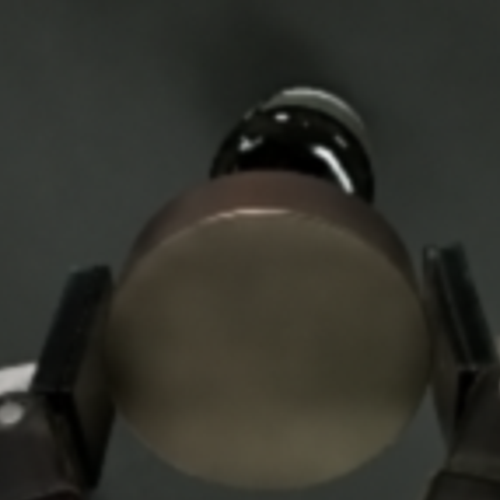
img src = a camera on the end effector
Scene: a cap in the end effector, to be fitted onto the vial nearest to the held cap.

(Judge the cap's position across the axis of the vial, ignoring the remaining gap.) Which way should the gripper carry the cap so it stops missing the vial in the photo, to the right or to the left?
It should carry it to the left.

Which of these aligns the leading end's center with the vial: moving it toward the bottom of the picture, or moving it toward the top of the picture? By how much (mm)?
13.9 mm down

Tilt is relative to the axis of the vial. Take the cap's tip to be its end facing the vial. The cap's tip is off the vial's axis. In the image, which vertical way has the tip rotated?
Up

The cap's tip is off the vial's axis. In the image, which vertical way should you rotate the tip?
Down

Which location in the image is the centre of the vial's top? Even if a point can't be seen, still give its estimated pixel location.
(285, 204)

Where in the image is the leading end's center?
(268, 311)

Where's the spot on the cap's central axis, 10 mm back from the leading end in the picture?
(267, 340)

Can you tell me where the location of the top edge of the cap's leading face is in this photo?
(268, 169)

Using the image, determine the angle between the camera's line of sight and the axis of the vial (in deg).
13

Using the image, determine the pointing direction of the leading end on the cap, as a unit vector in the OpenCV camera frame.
[0.03, -0.37, 0.93]

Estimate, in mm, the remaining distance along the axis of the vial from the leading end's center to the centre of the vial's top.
Can't tell exactly when looking along the axis: roughly 142 to 175 mm. A side view would settle it.

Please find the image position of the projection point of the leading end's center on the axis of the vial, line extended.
(216, 380)

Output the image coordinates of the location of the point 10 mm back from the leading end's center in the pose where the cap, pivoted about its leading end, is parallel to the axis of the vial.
(262, 329)

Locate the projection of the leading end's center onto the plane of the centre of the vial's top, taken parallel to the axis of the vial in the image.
(312, 165)
